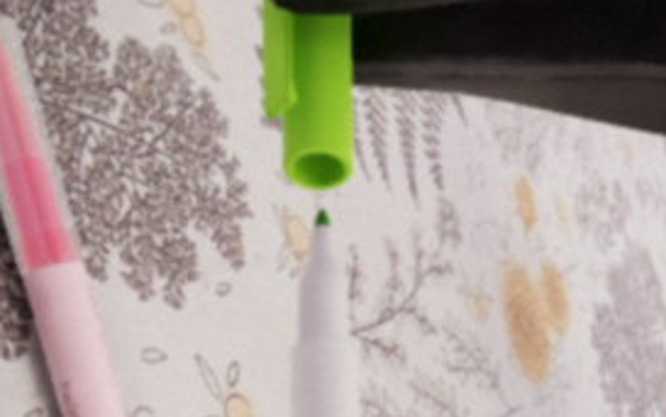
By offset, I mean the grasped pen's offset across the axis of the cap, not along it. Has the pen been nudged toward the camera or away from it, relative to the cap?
Toward it
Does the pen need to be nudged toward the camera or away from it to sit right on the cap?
Away from it
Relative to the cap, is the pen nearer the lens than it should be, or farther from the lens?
Nearer
